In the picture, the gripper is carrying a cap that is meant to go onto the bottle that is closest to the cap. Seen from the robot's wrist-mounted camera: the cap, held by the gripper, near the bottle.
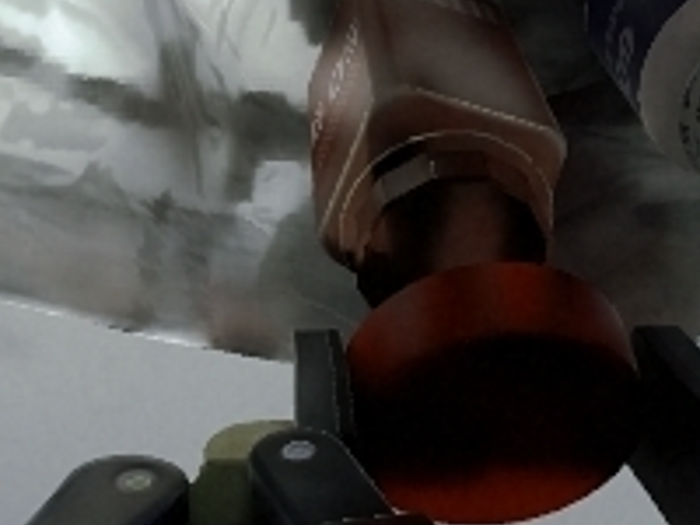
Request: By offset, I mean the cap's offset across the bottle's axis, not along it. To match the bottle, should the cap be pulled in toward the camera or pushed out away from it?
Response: Pushed out

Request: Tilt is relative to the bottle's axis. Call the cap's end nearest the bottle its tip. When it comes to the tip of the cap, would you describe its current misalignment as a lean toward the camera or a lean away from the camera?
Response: Toward

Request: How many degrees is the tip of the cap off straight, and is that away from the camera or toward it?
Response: 5°, toward the camera

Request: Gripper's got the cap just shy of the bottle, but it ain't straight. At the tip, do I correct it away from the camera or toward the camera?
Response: Away
